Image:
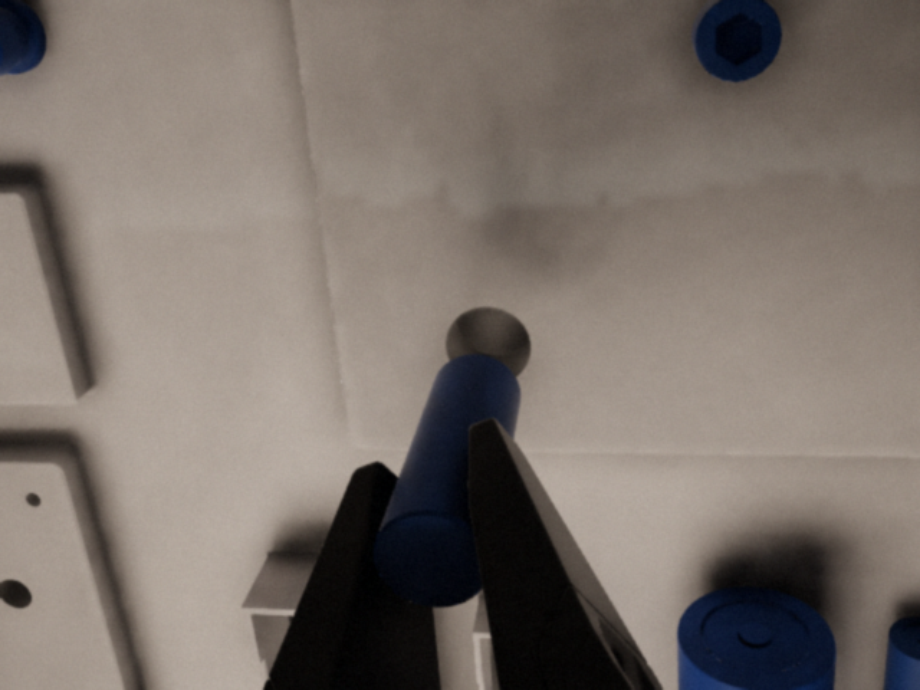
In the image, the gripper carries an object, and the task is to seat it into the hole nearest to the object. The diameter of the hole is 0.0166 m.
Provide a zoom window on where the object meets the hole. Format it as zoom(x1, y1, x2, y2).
zoom(340, 260, 760, 680)
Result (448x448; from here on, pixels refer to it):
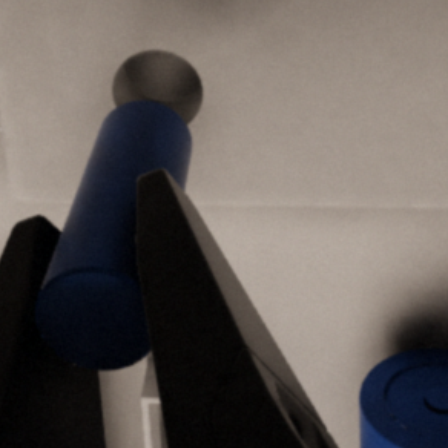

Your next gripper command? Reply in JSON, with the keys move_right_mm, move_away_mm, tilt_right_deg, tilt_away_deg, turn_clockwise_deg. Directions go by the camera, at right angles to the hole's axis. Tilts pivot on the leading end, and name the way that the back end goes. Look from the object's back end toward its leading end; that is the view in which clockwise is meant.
{"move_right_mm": -0.3, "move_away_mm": 0.1, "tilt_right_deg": 0, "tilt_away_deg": 0, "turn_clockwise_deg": 0}

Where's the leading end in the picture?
(145, 142)

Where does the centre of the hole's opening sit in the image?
(157, 92)

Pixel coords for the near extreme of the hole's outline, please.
(168, 52)

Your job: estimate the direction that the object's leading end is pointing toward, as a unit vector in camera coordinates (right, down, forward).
[0.14, -0.41, 0.90]

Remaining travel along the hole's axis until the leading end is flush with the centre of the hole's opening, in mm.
19.9 mm

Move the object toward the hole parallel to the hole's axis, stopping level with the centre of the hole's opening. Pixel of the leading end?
(159, 92)

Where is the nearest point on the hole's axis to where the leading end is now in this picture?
(143, 142)

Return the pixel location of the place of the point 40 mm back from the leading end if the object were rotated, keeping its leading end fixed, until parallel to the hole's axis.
(106, 281)
